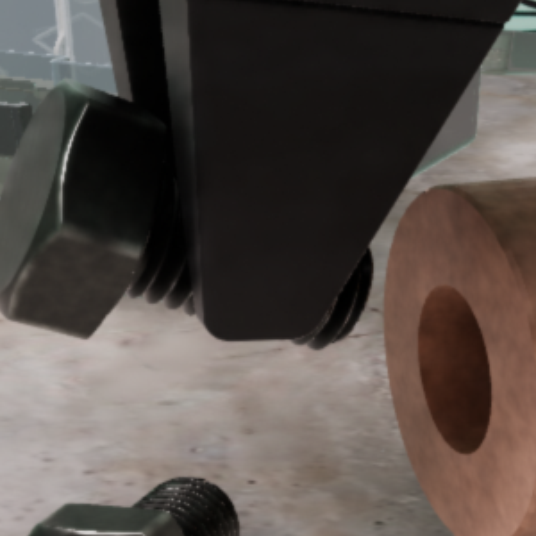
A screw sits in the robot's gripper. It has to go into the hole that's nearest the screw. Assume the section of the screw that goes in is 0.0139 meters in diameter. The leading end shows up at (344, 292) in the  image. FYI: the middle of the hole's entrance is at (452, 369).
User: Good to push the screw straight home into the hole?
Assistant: Not yet. Tilt the screw's rear end 22° down in the image and 9° away from the camera, pivoting on its leading end. Move the screw 10.1 mm down in the image and 2.2 mm away from the camera. Then guide it straight in.
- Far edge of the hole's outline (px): (419, 371)
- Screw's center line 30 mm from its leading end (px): (65, 205)
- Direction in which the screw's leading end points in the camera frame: [0.79, 0.25, 0.56]
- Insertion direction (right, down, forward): [0.87, -0.13, 0.47]
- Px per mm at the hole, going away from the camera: 3.6
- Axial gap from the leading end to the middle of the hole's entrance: 12.2 mm
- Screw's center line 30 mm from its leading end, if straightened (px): (49, 328)
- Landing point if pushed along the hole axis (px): (447, 279)
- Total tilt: 23°
